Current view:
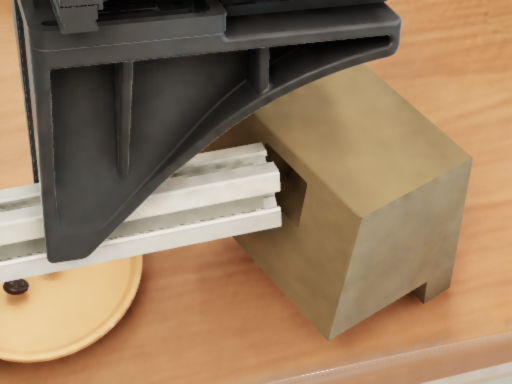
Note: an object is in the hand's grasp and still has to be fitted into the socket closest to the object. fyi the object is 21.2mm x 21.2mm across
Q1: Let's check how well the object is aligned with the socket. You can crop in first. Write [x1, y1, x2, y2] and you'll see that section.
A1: [80, 70, 360, 350]
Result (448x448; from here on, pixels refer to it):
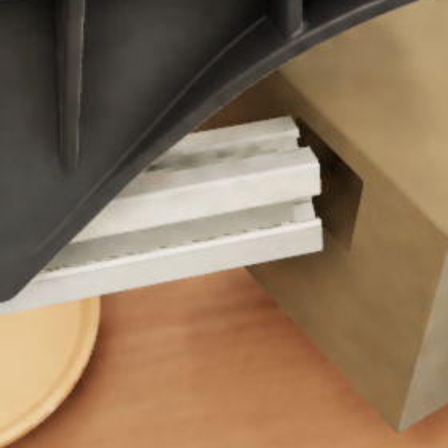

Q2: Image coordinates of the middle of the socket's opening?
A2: (323, 184)

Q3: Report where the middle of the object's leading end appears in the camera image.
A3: (305, 182)

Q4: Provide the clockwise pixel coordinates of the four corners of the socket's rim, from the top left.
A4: (296, 113), (364, 181), (349, 253), (284, 187)

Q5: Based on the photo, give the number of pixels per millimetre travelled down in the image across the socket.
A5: 4.8

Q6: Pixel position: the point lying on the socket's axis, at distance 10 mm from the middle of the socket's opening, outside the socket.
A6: (285, 203)

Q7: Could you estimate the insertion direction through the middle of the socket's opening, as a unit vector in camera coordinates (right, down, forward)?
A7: [0.79, -0.39, 0.48]

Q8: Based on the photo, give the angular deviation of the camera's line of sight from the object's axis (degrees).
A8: 76

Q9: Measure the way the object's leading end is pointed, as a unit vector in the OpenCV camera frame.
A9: [0.96, -0.18, 0.22]

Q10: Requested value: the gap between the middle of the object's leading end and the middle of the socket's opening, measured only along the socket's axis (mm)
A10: 6.0

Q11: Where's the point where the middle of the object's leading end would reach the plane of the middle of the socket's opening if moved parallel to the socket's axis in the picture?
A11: (328, 171)

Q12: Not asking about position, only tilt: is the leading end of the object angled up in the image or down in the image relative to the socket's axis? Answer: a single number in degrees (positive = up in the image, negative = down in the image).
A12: -15

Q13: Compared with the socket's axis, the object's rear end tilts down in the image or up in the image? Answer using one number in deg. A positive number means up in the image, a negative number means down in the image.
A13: 15

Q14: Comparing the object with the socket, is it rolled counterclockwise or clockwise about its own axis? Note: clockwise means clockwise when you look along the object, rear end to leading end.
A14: counterclockwise

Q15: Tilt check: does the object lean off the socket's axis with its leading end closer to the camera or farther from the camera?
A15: closer

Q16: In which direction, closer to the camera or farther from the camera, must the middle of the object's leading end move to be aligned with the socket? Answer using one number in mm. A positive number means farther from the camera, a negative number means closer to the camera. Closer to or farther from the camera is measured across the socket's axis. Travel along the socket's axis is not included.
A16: 4.2

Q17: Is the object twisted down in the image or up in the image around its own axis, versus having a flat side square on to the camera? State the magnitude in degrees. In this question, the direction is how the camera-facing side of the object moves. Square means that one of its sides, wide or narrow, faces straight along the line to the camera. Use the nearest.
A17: 33° down

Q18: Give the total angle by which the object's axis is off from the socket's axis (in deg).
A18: 21
